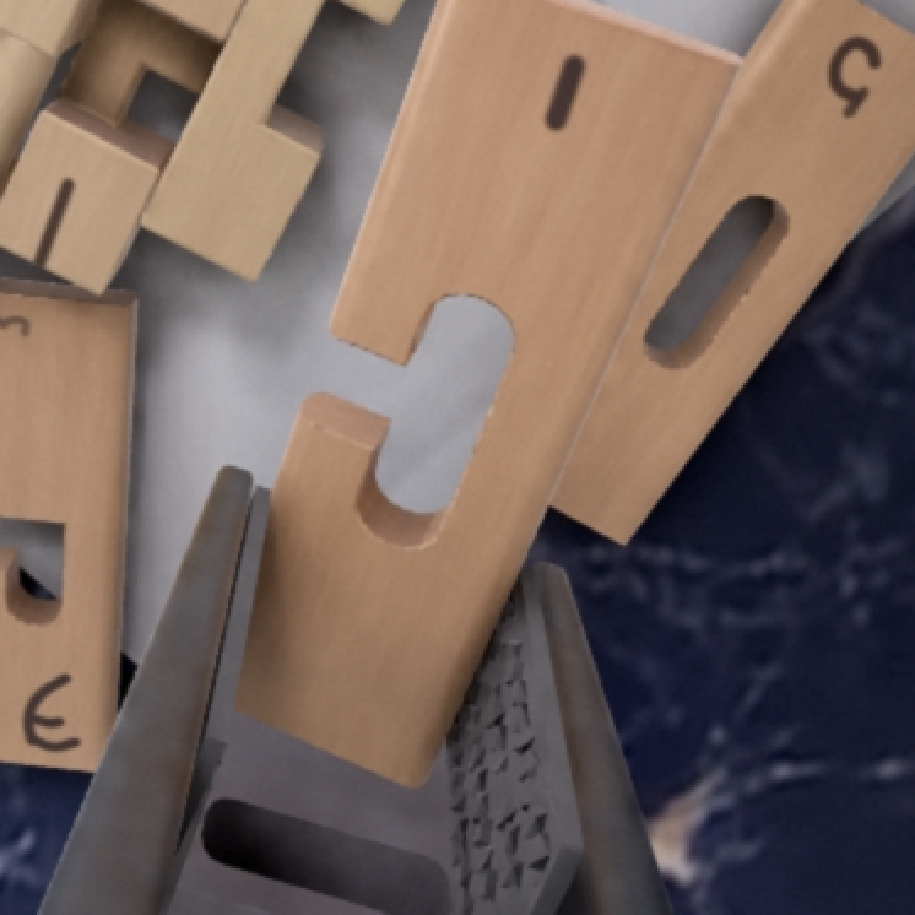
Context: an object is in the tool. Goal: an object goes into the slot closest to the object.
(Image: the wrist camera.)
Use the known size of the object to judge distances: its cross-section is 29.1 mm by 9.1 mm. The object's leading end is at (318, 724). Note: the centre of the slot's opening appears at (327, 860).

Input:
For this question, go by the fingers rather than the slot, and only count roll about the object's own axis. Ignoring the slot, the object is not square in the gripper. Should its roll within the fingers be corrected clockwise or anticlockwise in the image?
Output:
Anticlockwise
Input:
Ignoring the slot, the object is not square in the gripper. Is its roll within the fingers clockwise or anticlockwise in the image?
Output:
Clockwise
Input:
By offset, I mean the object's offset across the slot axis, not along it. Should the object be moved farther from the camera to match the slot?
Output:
No
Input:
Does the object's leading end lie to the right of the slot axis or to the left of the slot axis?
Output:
left
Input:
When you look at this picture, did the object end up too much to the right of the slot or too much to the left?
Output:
left
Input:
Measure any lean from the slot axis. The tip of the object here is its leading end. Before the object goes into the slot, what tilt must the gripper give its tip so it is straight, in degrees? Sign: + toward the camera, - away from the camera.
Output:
+4°
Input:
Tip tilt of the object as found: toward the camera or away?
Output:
As found, the tip is tilted 4° away from the camera.
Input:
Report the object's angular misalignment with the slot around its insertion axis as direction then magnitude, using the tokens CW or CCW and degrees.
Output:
CW 12
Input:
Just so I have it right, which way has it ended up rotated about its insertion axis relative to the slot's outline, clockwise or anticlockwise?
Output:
Clockwise
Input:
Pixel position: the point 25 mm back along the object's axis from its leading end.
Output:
(382, 560)
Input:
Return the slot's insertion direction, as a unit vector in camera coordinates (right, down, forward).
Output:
[-0.30, 0.88, 0.36]
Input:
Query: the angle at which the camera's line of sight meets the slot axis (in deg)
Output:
52
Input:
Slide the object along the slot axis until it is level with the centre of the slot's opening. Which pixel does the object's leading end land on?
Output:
(279, 829)
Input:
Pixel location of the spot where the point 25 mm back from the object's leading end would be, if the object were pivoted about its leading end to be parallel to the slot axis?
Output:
(384, 552)
